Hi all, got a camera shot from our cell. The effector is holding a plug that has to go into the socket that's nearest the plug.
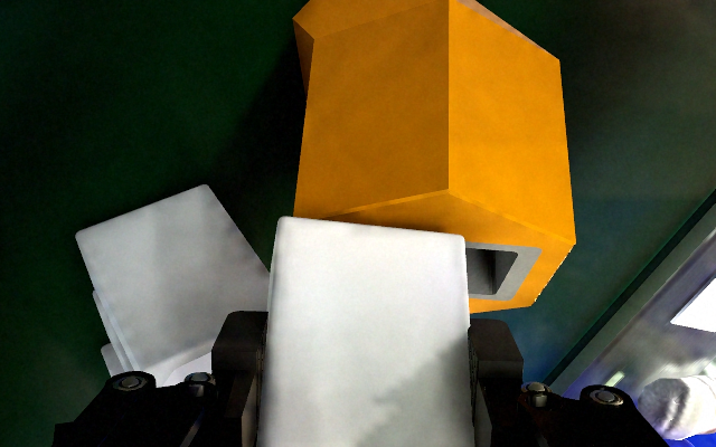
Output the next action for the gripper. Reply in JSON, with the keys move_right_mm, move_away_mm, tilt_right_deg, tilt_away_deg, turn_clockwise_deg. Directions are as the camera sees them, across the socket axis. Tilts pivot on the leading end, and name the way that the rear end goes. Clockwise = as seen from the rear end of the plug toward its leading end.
{"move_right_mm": 13.1, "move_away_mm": 16.9, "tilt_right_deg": -2, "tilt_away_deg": 2, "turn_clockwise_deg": -7}

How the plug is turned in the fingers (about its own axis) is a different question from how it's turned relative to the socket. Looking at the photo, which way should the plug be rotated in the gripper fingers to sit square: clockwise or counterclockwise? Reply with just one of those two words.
counterclockwise

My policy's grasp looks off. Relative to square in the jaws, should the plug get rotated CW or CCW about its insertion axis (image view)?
CCW
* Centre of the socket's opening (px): [423, 268]
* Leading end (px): [363, 251]
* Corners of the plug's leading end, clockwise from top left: [278, 213], [466, 233], [436, 283], [270, 267]
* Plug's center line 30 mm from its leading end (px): [361, 392]
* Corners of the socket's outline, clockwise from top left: [342, 237], [519, 252], [495, 295], [338, 283]
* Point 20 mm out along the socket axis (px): [422, 352]

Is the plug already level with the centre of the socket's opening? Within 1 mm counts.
No
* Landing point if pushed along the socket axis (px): [365, 231]
